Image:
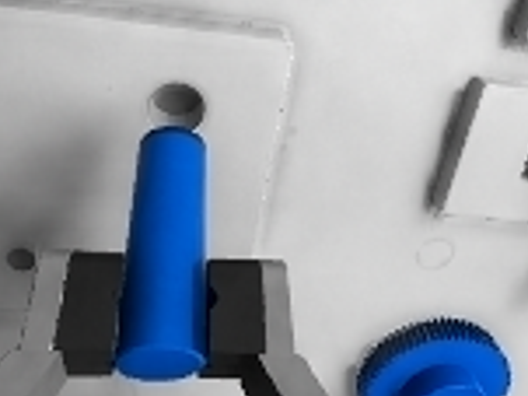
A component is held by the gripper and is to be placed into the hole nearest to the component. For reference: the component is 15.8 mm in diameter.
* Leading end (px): [172, 147]
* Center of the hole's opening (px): [175, 109]
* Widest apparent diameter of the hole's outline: 58 px
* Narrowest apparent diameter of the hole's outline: 52 px
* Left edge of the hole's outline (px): [146, 108]
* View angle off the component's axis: 50 degrees
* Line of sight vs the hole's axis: 25 degrees
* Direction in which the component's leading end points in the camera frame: [-0.05, -0.69, 0.72]
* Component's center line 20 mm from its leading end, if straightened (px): [169, 194]
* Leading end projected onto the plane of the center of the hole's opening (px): [176, 94]

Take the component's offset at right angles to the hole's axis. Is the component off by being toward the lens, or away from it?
Toward the lens, 4.8 mm.

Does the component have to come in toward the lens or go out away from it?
out

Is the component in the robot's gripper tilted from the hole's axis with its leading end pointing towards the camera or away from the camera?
Towards

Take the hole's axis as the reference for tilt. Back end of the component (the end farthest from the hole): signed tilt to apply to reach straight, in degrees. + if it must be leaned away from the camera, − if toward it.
-21°
